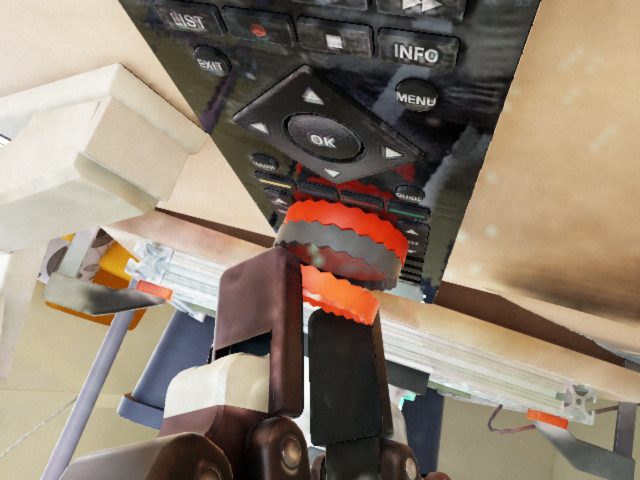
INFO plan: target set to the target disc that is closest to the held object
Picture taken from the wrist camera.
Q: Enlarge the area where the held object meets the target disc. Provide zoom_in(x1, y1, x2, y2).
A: zoom_in(180, 110, 450, 380)
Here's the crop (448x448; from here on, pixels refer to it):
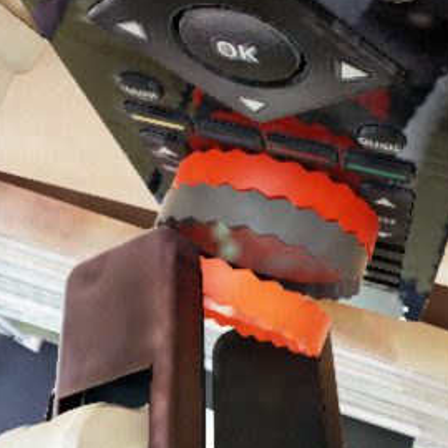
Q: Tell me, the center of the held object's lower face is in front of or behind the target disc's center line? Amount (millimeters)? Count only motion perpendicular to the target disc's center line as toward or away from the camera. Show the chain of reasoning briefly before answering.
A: Leading end at (234, 280), target disc at (254, 264)
Gap along the axis ≈ 2.3 mm
Pushed straight on, it lands at (239, 267)
Its miss has a component of 7.2 px away from the viewer
Scale that way ≈ 1.46 px/mm
Offset = 7.2 / 1.46 = 4.9 mm
So: Behind, 4.9 mm
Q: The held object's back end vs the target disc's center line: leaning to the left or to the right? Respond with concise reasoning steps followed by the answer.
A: Leading end at (234, 280)
10 mm back along its center line: (211, 339)
If it were straight, that would be at (215, 340)
The difference has a component of 4.5 px to the left
At about 6.39 px/mm, that's 4.5 / 6.39 = 0.7 mm
Its back end leans asin(0.7 / 10) = 4° that way, so its leading end points to the right
So: Left
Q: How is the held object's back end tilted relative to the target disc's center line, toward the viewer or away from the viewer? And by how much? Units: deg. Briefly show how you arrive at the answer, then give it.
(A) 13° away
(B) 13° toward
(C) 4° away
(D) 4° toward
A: Leading end at (234, 280)
10 mm back along its center line: (211, 339)
If it were straight, that would be at (215, 340)
The difference has a component of 0.6 px away from the viewer
At about 0.83 px/mm, that's 0.6 / 0.83 = 0.7 mm
Its back end leans asin(0.7 / 10) = 4° that way, so its leading end points toward the viewer
So: C
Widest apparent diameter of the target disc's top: 213 px
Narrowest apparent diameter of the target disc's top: 51 px
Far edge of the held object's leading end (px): (232, 292)
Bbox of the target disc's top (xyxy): [152, 220, 357, 302]
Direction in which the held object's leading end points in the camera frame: [0.37, -0.91, 0.21]
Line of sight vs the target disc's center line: 76°
